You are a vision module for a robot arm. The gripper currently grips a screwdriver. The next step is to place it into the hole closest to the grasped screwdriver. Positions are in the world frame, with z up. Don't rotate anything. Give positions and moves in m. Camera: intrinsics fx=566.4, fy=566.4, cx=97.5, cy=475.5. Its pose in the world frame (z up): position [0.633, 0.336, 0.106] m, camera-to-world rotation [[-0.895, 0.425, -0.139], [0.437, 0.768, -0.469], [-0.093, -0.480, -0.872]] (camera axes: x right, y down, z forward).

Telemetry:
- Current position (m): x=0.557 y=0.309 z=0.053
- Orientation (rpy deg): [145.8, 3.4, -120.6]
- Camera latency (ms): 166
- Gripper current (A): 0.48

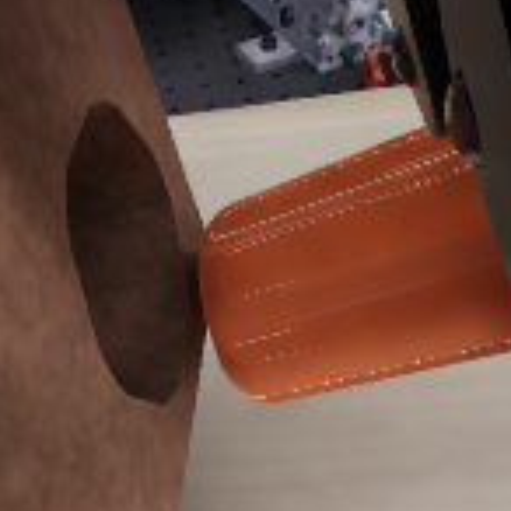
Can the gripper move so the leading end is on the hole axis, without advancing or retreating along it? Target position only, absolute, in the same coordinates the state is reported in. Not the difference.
x=0.567 y=0.312 z=0.071
